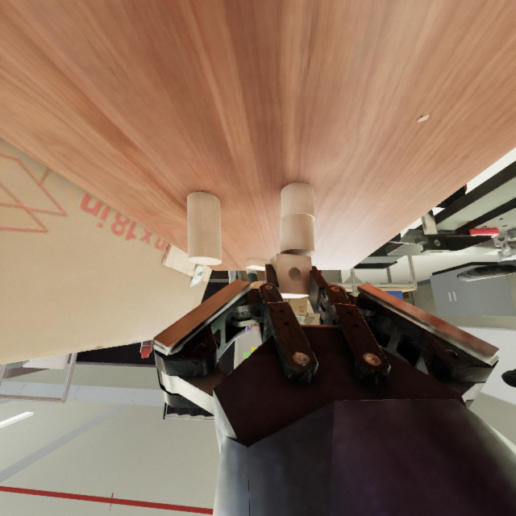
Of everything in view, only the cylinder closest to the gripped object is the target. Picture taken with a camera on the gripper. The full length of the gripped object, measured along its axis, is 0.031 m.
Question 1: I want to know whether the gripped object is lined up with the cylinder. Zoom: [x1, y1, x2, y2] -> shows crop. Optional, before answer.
[250, 240, 350, 340]
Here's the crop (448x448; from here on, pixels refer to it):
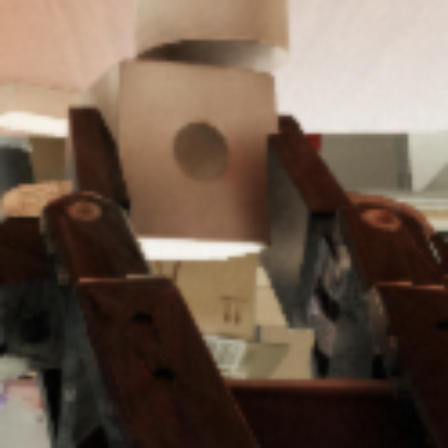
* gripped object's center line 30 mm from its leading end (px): [170, 248]
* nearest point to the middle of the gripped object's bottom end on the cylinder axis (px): [211, 84]
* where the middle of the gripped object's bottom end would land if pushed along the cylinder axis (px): [168, 64]
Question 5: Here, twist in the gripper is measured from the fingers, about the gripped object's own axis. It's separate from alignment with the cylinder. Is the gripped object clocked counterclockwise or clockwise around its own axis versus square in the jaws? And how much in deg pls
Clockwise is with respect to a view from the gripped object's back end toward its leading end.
clockwise, 11 degrees
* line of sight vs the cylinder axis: 74 degrees
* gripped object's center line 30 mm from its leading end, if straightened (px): [171, 248]
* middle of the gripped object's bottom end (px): [168, 85]
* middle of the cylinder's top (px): [210, 62]
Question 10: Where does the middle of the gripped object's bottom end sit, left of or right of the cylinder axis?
left
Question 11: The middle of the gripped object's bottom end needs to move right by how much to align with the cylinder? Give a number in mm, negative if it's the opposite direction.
8
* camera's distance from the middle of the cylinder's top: 17.5 cm
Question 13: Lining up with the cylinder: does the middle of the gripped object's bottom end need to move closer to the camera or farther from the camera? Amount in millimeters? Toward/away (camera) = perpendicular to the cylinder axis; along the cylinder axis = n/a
Hard to tell from this view: somewhere between 3 mm closer and 8 mm farther. I'd look again from closer, or from another side.
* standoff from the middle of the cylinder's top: 4 mm
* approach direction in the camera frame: [0.02, -0.96, 0.27]
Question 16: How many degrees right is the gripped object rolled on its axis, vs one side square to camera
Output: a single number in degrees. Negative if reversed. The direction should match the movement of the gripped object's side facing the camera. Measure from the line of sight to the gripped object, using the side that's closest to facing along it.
21
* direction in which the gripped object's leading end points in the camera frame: [0.03, -0.96, 0.28]
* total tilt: 1 degree
